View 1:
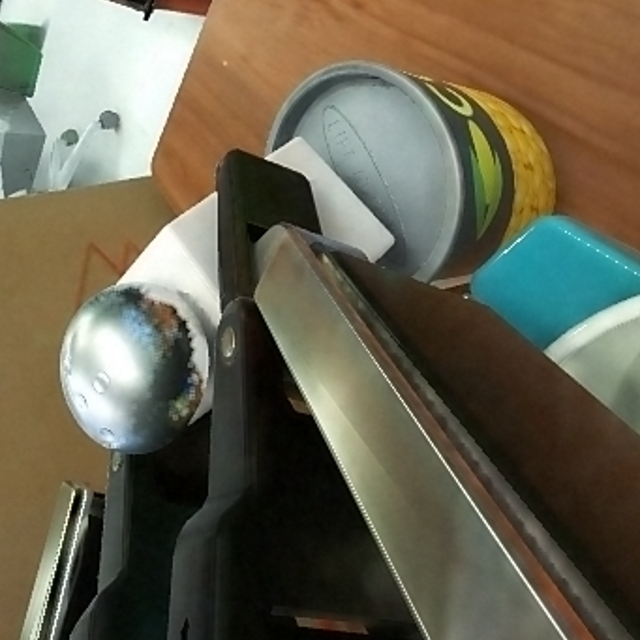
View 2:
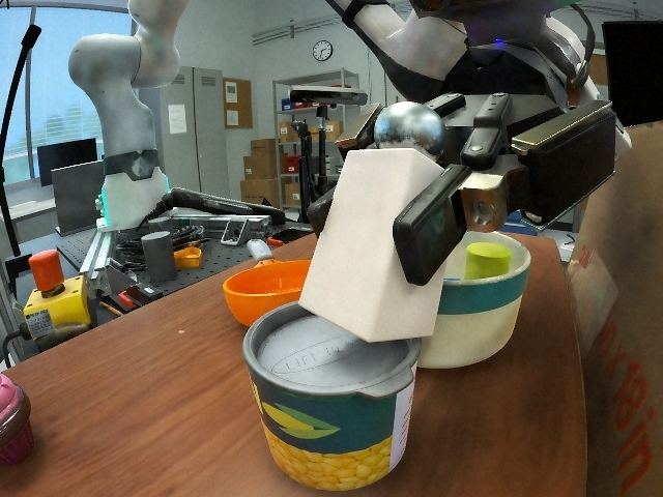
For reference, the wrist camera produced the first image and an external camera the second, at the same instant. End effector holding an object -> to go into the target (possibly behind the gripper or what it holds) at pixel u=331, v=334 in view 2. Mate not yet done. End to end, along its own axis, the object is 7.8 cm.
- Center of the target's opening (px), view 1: x=343, y=178
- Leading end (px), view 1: x=306, y=222
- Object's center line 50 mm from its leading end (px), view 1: x=194, y=313
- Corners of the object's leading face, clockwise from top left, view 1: x=300, y=133, x=398, y=239, x=312, y=308, x=231, y=208
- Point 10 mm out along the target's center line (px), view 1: x=319, y=178
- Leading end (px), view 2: x=365, y=322
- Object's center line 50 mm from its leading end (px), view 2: x=400, y=180
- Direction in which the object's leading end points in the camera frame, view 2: [-0.24, 0.97, 0.04]
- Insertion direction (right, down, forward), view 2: [0.04, 0.95, 0.31]
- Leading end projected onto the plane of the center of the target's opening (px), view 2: x=365, y=341
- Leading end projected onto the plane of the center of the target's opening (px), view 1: x=326, y=220
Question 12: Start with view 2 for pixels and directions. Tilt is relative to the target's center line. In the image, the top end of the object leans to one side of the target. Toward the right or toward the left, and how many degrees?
Toward the right, 15°
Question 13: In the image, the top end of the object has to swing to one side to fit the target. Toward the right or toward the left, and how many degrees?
Toward the left, 15°
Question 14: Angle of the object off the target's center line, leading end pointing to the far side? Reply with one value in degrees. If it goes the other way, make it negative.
-16
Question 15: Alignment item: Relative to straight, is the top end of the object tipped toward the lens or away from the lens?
The top end is tipped 16° away from the lens.
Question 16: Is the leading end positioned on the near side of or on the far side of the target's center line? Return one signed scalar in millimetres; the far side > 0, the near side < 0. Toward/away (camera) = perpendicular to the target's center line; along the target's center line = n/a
-5.8
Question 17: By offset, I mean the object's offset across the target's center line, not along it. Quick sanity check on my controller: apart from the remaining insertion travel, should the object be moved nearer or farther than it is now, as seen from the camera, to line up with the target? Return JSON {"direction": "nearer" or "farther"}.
{"direction": "farther"}
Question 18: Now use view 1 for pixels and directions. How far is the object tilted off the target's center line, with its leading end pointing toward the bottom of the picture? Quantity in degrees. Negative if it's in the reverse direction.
-18
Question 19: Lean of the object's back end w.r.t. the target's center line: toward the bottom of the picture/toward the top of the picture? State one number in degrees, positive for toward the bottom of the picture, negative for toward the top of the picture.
18
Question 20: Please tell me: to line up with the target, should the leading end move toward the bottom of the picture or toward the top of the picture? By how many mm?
Up, 11.3 mm
